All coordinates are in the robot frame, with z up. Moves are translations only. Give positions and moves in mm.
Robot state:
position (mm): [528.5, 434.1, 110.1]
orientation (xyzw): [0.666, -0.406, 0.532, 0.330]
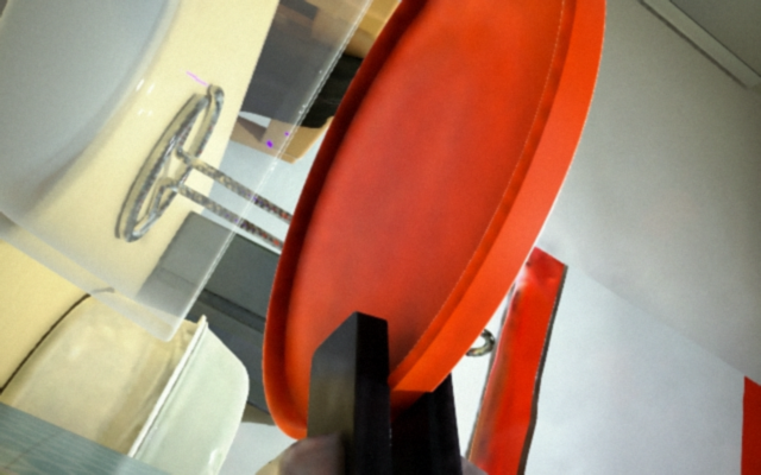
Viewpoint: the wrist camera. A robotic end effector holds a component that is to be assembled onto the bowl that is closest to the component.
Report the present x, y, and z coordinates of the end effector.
[528.5, 434.1, 110.1]

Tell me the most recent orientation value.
[0.666, -0.406, 0.532, 0.330]
